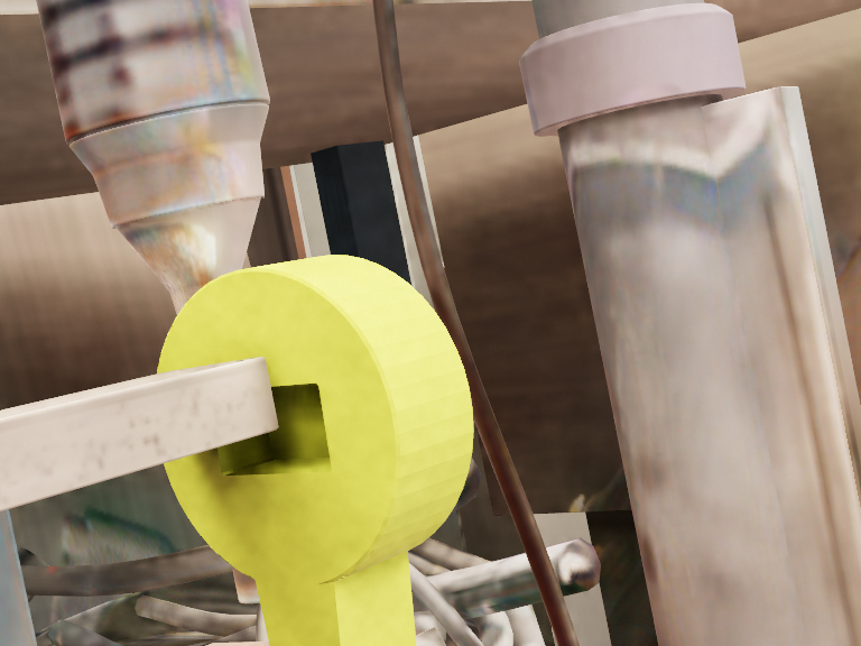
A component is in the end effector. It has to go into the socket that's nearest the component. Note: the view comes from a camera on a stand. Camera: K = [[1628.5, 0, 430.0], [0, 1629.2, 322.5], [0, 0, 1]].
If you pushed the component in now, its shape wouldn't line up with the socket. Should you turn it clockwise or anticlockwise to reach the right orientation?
Turn it clockwise.
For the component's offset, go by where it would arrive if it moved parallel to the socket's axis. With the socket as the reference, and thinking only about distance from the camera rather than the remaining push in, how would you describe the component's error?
Further from the camera than the target
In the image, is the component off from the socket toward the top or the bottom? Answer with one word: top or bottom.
top
